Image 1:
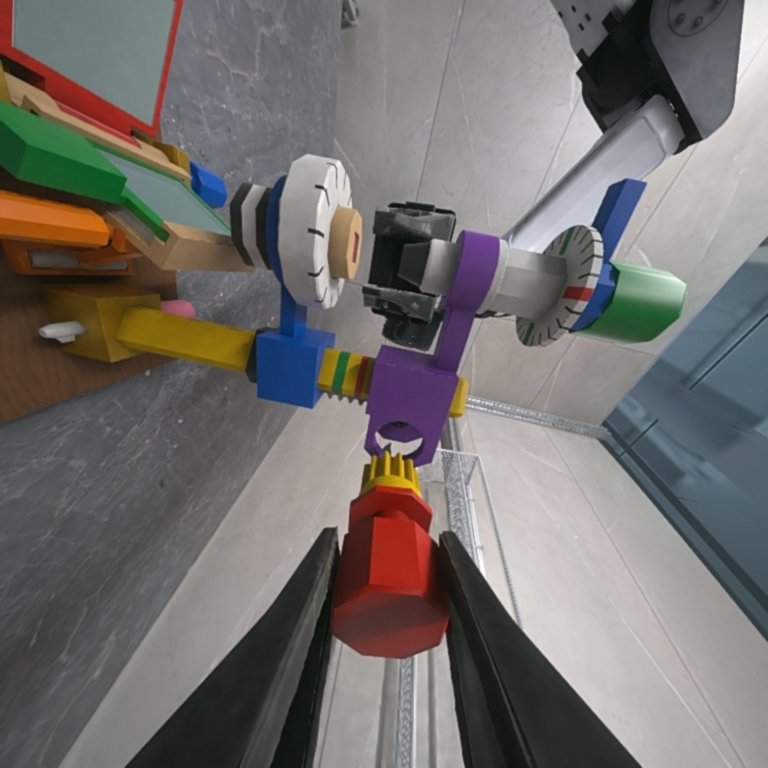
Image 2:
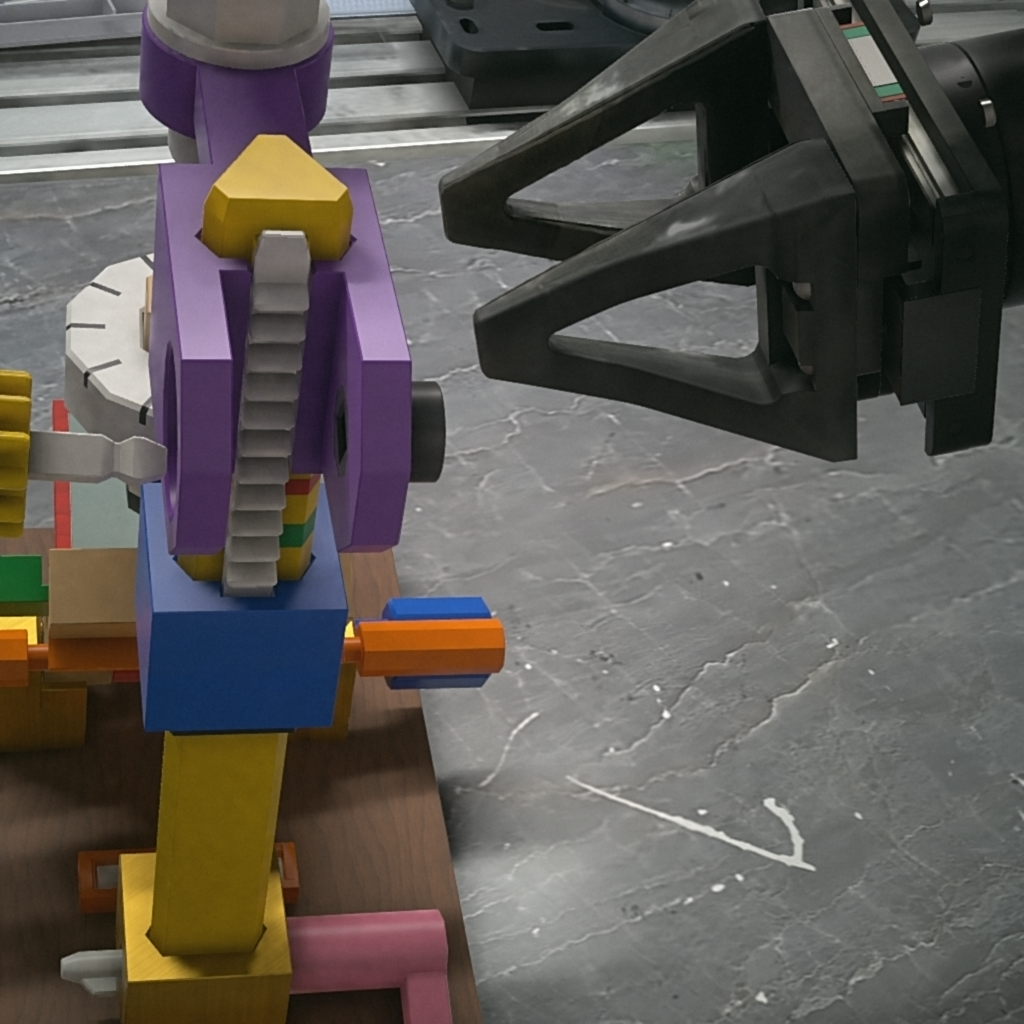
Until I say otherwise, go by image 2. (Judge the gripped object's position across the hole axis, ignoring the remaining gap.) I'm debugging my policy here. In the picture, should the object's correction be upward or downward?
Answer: Upward
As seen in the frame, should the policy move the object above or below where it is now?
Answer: Above
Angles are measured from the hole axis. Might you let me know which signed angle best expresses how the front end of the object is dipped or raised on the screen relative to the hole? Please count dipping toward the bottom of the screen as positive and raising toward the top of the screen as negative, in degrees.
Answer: +4°
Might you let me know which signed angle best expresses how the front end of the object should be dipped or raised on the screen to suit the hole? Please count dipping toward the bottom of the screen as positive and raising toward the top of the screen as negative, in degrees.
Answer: -4°
